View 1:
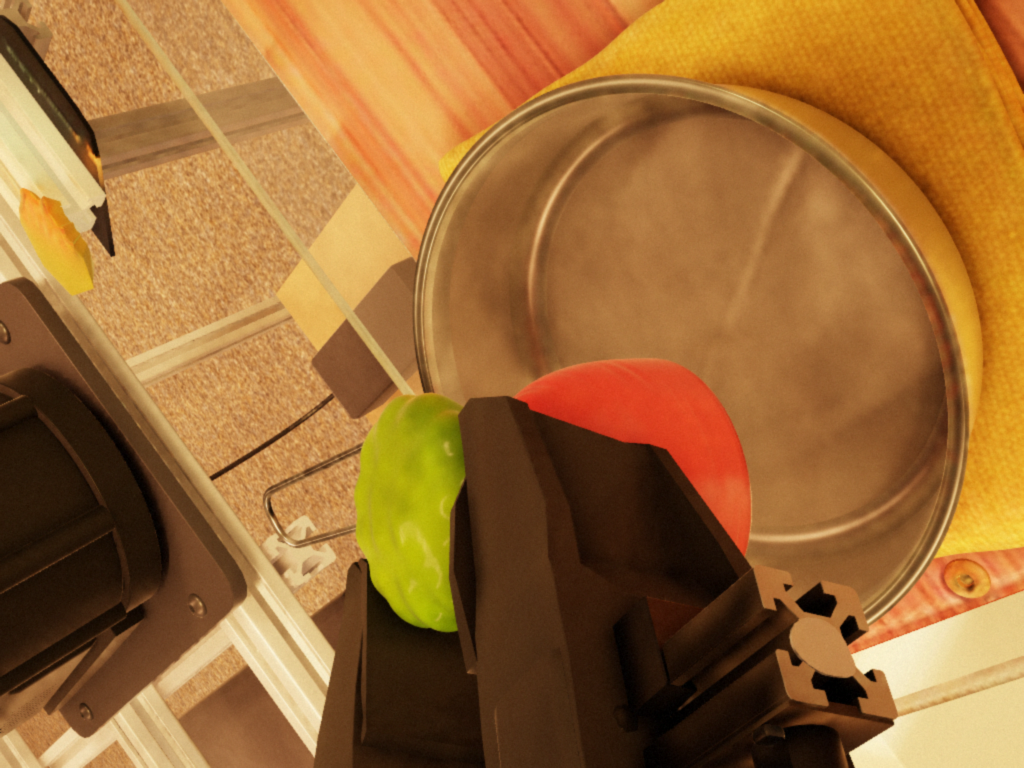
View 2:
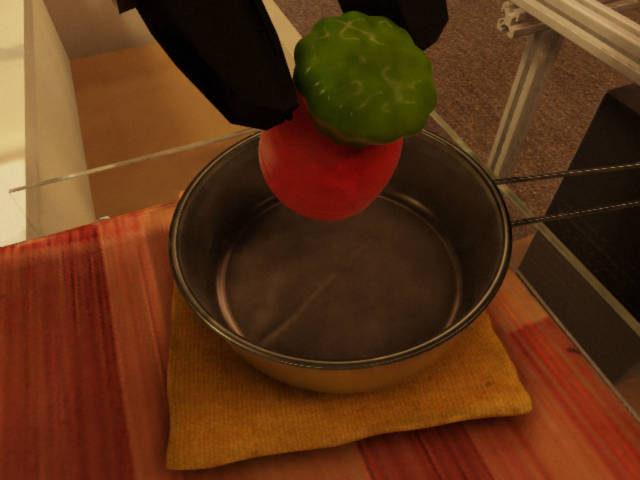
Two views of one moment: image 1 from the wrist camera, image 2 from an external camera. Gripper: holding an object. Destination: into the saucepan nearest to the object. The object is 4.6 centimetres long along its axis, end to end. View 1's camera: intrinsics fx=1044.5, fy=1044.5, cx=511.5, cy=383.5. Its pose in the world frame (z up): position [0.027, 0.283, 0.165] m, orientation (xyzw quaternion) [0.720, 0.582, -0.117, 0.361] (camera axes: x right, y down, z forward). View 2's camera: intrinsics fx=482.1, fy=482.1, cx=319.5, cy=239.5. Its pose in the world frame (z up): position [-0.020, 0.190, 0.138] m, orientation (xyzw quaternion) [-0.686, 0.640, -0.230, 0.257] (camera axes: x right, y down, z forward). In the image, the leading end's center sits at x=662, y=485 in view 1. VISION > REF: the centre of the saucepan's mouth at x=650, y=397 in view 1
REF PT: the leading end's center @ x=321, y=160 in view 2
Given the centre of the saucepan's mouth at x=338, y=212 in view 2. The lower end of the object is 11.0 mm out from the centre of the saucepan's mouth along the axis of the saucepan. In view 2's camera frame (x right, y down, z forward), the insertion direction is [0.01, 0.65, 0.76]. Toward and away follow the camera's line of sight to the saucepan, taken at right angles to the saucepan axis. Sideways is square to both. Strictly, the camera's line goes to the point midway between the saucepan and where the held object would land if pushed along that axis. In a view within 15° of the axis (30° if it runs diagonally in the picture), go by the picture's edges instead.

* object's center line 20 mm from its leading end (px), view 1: x=552, y=499
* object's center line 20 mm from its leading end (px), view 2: x=339, y=122
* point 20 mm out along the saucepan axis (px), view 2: x=339, y=158
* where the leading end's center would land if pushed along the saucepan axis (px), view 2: x=321, y=188
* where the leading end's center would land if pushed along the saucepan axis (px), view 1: x=697, y=453

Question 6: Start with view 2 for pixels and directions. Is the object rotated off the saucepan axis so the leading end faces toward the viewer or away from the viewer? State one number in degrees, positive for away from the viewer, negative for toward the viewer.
22

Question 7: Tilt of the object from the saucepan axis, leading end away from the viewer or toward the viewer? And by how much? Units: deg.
22° away

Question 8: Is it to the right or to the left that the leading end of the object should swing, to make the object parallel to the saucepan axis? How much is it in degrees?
14° right

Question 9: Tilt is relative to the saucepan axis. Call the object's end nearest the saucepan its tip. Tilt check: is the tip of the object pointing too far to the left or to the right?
left

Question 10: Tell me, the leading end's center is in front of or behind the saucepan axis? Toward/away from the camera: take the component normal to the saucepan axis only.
behind

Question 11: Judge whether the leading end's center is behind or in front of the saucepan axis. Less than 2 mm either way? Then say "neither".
behind
